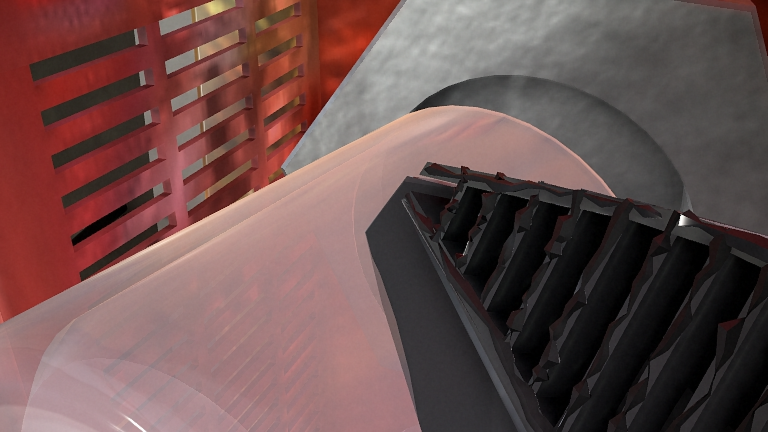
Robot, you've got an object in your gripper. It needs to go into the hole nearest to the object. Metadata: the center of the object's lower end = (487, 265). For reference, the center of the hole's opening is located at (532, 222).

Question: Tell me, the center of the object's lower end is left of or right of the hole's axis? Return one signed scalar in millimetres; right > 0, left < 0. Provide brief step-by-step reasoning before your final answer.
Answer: Leading end at (487, 265), hole at (532, 222)
Gap along the axis ≈ 17.0 mm
Pushed straight in, it lands at (498, 224)
Its miss has a component of 31.6 px left
Scale that way ≈ 4.83 px/mm
Offset = 31.6 / 4.83 = 6.5 mm
Answer: -6.5
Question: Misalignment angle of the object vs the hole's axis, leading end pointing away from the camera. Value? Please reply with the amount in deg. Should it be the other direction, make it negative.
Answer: 7
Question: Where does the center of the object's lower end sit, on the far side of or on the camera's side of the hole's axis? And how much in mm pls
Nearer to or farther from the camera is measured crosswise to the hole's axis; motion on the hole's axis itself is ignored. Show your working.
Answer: Leading end at (487, 265), hole at (532, 222)
Gap along the axis ≈ 17.0 mm
Pushed straight in, it lands at (498, 224)
Its miss has a component of 9.8 px away from the camera
Scale that way ≈ 4.21 px/mm
Offset = 9.8 / 4.21 = 2.3 mm
Answer: Far side, 2.3 mm
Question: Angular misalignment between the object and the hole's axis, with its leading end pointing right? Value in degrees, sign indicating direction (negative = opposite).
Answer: 14
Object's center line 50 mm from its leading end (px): (356, 387)
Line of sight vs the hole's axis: 28°
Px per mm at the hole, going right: 4.9
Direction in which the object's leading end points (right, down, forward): [0.47, -0.27, 0.84]
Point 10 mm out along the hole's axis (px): (527, 245)
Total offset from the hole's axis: 6.9 mm
